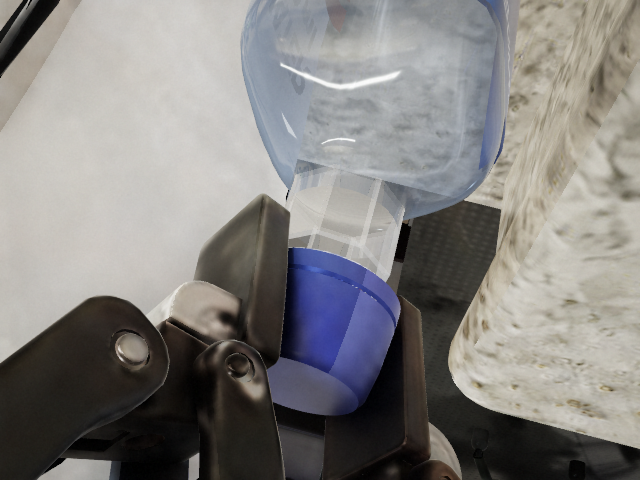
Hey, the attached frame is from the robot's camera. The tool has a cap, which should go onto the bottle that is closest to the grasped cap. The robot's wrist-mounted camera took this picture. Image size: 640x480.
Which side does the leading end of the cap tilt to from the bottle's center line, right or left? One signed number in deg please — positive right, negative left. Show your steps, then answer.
Leading end at (324, 288)
20 mm back along its center line: (295, 379)
If it were straight, that would be at (299, 378)
The difference has a component of 3.1 px left
At about 5.36 px/mm, that's 3.1 / 5.36 = 0.6 mm
Its back end leans asin(0.6 / 20) = 2° that way, so its leading end points right
Answer: 2
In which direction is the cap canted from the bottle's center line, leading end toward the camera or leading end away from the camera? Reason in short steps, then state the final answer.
Leading end at (324, 288)
20 mm back along its center line: (295, 379)
If it were straight, that would be at (299, 378)
The difference has a component of 1.9 px away from the camera
At about 2.13 px/mm, that's 1.9 / 2.13 = 0.9 mm
Its back end leans asin(0.9 / 20) = 3° that way, so its leading end points toward the camera
Answer: toward
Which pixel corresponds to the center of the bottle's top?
(327, 268)
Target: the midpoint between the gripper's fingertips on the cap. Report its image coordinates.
(312, 278)
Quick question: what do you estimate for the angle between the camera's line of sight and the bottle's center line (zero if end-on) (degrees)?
58 deg
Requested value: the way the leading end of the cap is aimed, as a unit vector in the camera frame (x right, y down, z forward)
[0.28, -0.81, 0.52]
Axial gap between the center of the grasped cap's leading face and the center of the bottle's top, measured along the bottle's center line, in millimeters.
4.8 mm
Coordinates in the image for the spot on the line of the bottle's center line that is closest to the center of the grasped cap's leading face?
(321, 288)
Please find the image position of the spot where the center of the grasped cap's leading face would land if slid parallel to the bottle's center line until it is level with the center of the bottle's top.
(330, 269)
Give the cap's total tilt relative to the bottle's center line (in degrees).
3 deg
